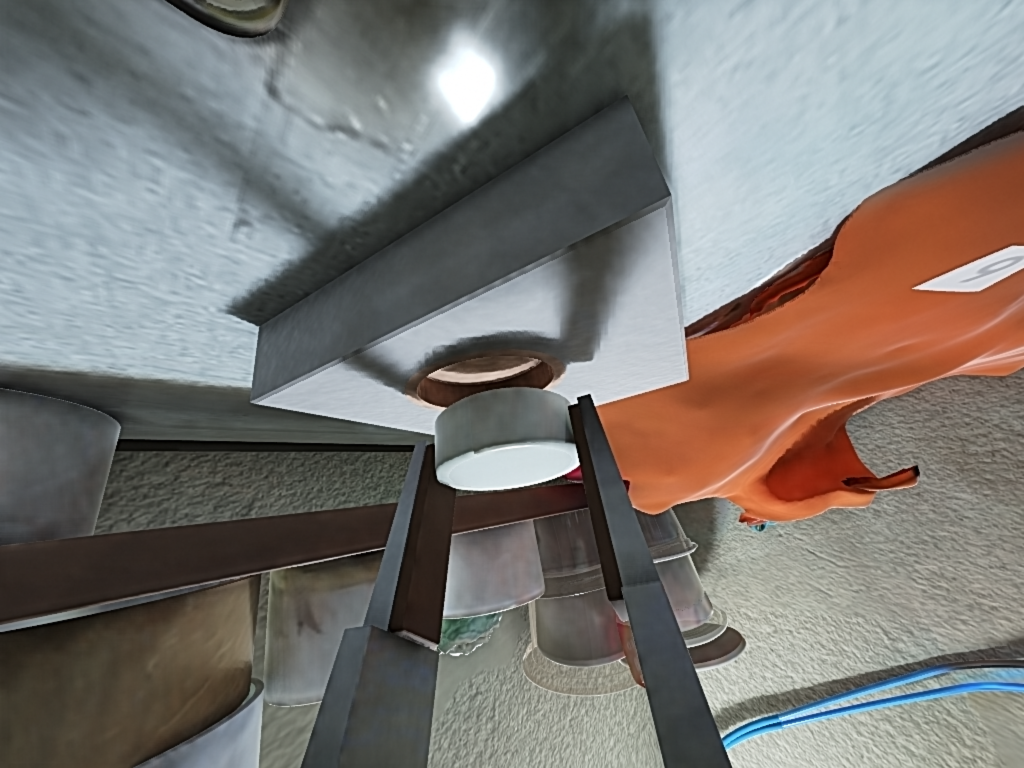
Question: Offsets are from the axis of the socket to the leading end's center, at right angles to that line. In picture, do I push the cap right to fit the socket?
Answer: No
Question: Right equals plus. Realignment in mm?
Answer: -3.7 mm
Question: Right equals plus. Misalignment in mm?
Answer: 3.7 mm
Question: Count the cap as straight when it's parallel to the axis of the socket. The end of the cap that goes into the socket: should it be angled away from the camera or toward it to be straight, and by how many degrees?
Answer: Toward the camera, 9.4°
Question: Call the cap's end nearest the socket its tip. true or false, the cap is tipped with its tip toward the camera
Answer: false
